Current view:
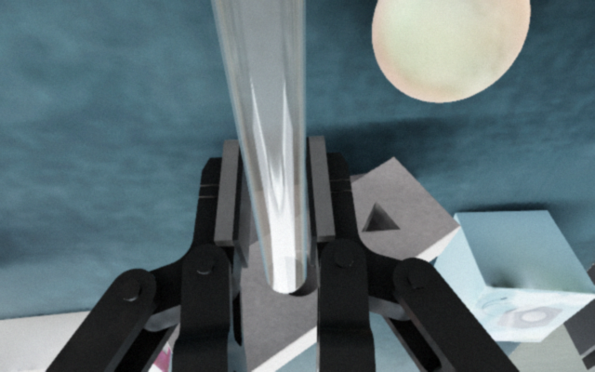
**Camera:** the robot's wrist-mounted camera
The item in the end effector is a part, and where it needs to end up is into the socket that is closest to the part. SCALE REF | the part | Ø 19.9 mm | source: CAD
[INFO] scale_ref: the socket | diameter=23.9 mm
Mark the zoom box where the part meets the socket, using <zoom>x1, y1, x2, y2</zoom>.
<zoom>210, 180, 380, 350</zoom>
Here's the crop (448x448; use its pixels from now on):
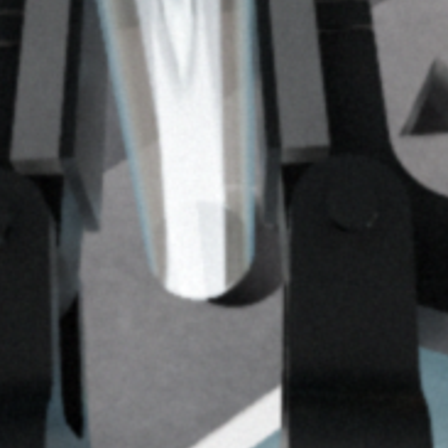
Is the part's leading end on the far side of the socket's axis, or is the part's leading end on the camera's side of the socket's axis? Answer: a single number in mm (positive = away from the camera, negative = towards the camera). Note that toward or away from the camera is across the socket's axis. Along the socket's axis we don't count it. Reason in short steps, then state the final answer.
Leading end at (200,247), socket at (234,244)
Gap along the axis ≈ 7.8 mm
Pushed straight in, it lands at (204,259)
Its miss has a component of 7.1 px towards the camera
Scale that way ≈ 5.1 px/mm
Offset = 7.1 / 5.1 = 1.4 mm
Answer: -1.4
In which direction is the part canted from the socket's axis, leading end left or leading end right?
Left
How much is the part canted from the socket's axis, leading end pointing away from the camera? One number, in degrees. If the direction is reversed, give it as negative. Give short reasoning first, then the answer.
Leading end at (200,247)
50 mm back along its center line: (185,99)
If it were straight, that would be at (169,142)
The difference has a component of 39.6 px away from the camera
At about 6.33 px/mm, that's 39.6 / 6.33 = 6.3 mm
Its tail end leans asin(6.3 / 50) = 7° that way, so its leading end points towards the camera
Answer: -7
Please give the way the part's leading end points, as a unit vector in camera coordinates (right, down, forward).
[0.02, 0.61, 0.79]
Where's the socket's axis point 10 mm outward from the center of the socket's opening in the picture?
(231,228)
